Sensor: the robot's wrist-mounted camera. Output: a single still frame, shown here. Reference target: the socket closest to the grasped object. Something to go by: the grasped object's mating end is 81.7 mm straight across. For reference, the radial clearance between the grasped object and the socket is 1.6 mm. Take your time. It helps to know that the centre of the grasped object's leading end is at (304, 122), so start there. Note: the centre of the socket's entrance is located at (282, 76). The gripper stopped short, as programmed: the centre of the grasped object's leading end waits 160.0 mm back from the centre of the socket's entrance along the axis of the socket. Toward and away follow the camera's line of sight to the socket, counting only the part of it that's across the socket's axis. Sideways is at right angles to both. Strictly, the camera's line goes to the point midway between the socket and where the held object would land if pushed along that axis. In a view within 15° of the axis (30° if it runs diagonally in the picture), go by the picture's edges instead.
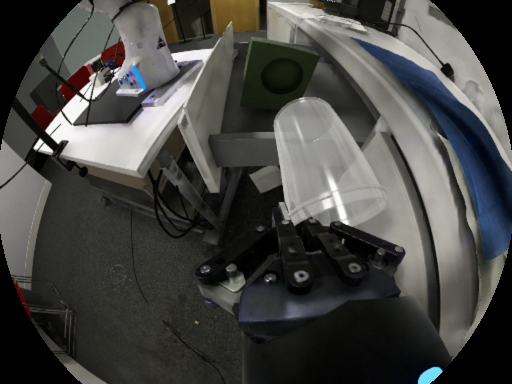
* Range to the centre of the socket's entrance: 37.2 cm
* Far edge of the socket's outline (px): (290, 92)

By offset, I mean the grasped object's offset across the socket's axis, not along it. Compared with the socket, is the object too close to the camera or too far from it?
Too close

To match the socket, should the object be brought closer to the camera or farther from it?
Farther
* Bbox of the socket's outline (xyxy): [260, 57, 303, 94]
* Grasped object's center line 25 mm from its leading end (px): (310, 136)
